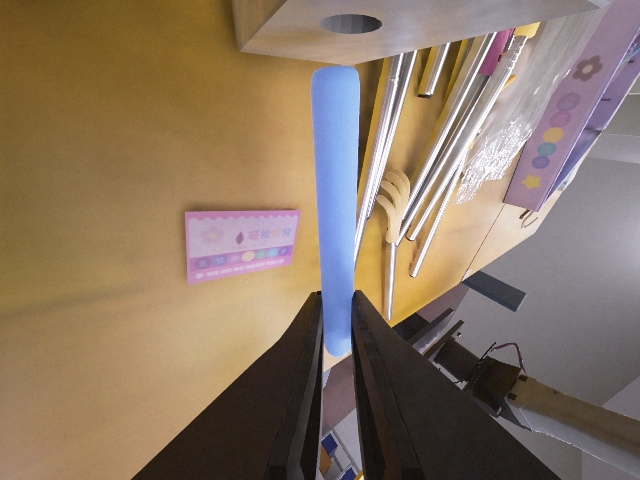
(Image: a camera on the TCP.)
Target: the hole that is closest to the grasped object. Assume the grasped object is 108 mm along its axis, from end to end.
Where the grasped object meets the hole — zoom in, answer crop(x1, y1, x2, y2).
crop(230, 0, 530, 300)
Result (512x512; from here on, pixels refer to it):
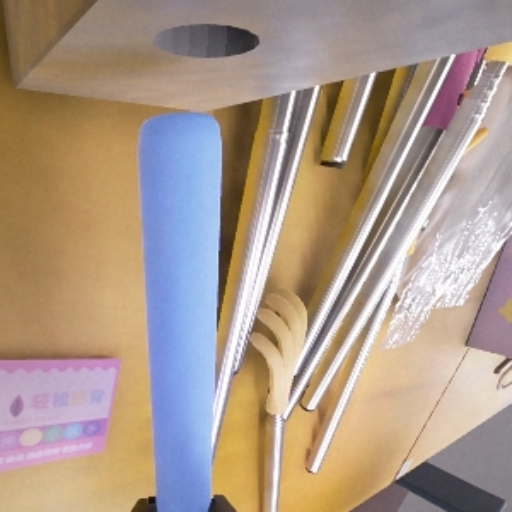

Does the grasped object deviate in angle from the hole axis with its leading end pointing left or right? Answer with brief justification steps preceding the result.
Leading end at (178, 121)
50 mm back along its center line: (182, 417)
If it were straight, that would be at (163, 408)
The difference has a component of 19.2 px right
At about 4.64 px/mm, that's 19.2 / 4.64 = 4.1 mm
Its rear end leans asin(4.1 / 50) = 5° that way, so its leading end points left
So: Left

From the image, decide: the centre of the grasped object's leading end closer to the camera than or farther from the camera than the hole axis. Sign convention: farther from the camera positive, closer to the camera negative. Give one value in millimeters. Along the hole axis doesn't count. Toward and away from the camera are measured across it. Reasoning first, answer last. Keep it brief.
Leading end at (178, 121), hole at (206, 42)
Gap along the axis ≈ 7.7 mm
Pushed straight in, it lands at (182, 49)
Its miss has a component of 6.8 px farther from the camera
Scale that way ≈ 2.38 px/mm
Offset = 6.8 / 2.38 = 2.9 mm
So: 2.9

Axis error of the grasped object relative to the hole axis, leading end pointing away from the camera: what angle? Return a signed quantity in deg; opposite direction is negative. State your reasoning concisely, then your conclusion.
Leading end at (178, 121)
50 mm back along its center line: (182, 417)
If it were straight, that would be at (163, 408)
The difference has a component of 9.1 px closer to the camera
At about 2.49 px/mm, that's 9.1 / 2.49 = 3.7 mm
Its rear end leans asin(3.7 / 50) = 4° that way, so its leading end points farther from the camera
So: 4

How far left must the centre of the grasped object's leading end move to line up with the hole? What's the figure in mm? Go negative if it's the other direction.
-3.1

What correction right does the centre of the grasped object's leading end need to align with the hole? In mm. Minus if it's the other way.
3.1

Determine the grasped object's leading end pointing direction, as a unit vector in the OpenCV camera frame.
[-0.05, -0.89, -0.46]

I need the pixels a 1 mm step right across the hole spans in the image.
7.8
